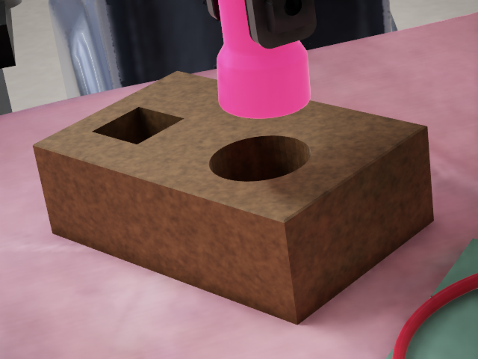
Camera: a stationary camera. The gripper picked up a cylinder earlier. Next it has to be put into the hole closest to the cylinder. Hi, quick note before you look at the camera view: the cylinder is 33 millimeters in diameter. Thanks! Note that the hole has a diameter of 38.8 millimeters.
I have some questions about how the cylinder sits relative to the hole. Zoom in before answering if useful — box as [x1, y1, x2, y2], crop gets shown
[140, 10, 380, 250]
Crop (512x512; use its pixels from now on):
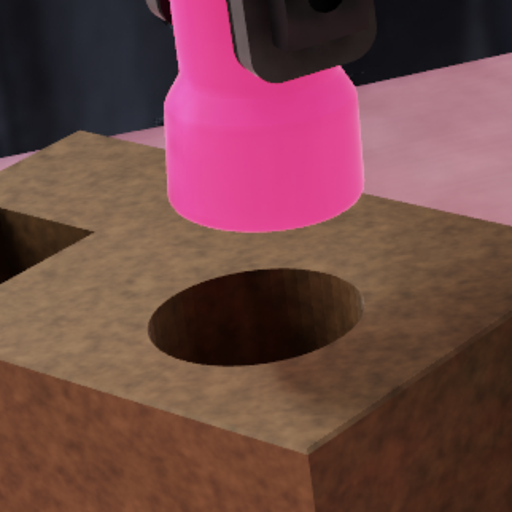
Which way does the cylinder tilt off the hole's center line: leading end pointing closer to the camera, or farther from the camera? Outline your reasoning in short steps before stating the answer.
If it were straight, the cylinder would be seen about 67° from end-on
It's seen about 69° from end-on
Its top leans 69 - 67 = 2° farther from the camera, so its leading end points closer to the camera
=> Closer
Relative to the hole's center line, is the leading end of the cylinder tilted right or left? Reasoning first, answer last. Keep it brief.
Leading end at (266, 199)
20 mm back along its center line: (259, 86)
If it were straight, that would be at (252, 88)
The difference has a component of 7.7 px right
At about 6.08 px/mm, that's 7.7 / 6.08 = 1.3 mm
Its top leans asin(1.3 / 20) = 4° that way, so its leading end points left
=> Left
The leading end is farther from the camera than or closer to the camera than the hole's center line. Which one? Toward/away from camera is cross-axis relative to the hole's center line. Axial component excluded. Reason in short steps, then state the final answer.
Leading end at (266, 199), hole at (255, 315)
Gap along the axis ≈ 28.1 mm
Pushed straight in, it lands at (286, 349)
Its miss has a component of 37.2 px closer to the camera
Scale that way ≈ 2.49 px/mm
Offset = 37.2 / 2.49 = 14.9 mm
=> Closer
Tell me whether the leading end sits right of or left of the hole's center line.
Right
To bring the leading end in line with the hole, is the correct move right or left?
Left
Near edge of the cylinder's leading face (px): (272, 235)
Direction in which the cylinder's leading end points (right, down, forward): [0.07, 0.91, 0.41]
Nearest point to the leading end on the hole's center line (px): (235, 169)
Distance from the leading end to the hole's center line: 15.6 mm
